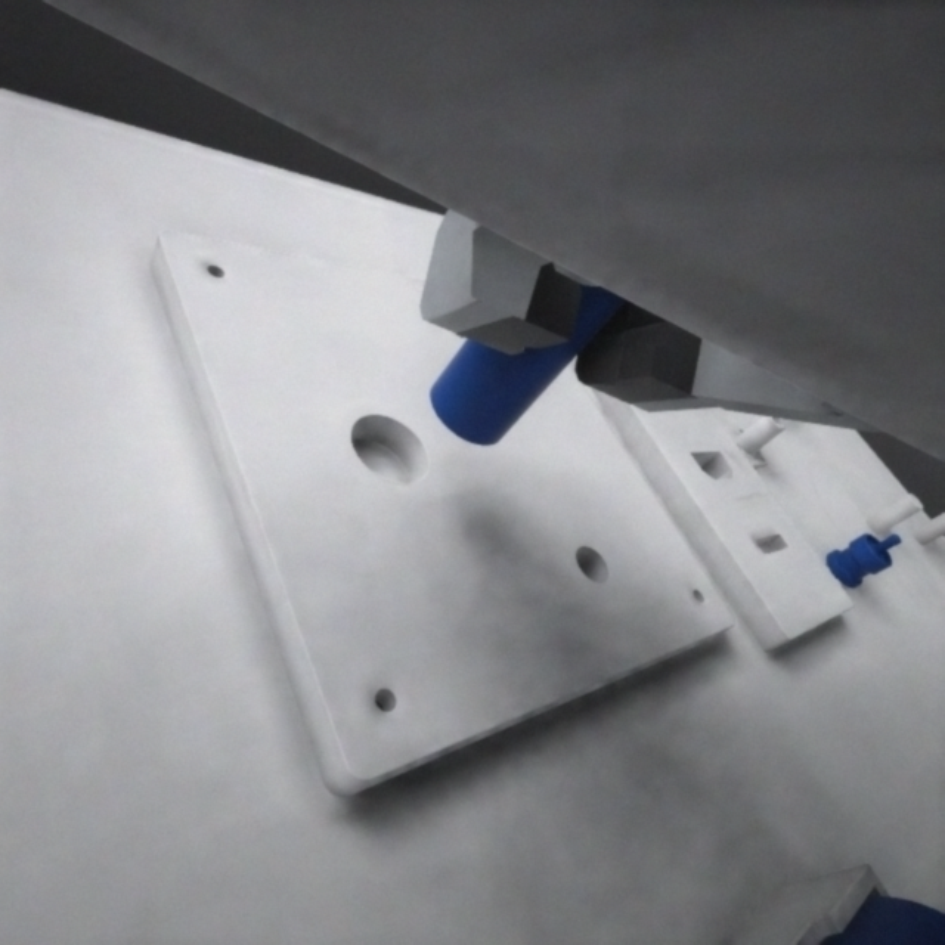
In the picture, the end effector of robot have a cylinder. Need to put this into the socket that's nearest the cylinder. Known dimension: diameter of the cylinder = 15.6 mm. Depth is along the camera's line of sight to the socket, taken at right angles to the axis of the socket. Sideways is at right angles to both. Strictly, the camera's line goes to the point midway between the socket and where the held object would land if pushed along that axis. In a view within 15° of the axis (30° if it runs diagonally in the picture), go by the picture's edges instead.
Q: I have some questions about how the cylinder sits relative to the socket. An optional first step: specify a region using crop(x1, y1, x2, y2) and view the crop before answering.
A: crop(260, 330, 550, 620)
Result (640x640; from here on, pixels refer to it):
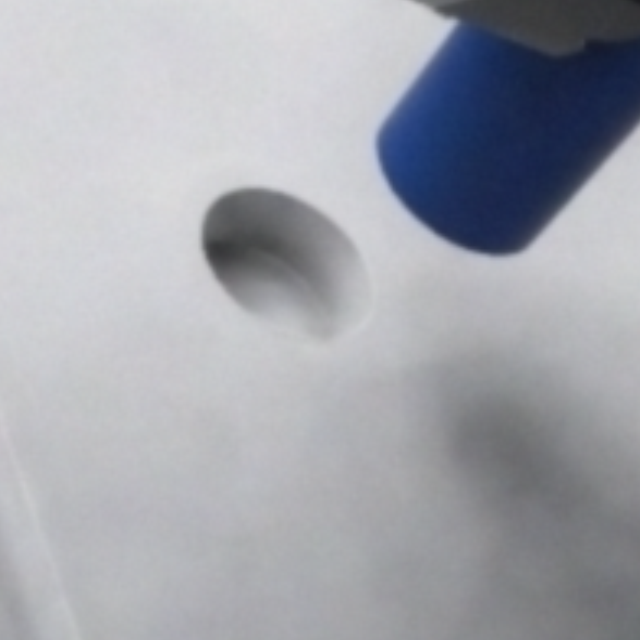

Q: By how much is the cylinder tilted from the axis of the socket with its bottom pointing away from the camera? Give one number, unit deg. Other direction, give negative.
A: 0

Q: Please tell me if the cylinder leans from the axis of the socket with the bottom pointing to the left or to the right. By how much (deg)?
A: 0°

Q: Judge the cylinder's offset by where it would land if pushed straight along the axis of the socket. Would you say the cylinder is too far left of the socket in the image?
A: No

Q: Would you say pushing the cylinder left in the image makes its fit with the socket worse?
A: No
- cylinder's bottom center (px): [456, 184]
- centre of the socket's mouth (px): [291, 261]
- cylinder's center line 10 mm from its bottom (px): [524, 101]
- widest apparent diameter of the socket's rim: 189 px
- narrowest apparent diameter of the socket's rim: 122 px
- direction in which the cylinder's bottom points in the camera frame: [-0.53, 0.59, 0.61]
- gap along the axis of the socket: 16.9 mm
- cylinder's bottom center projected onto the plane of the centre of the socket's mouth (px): [355, 306]
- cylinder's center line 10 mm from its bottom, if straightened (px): [524, 101]
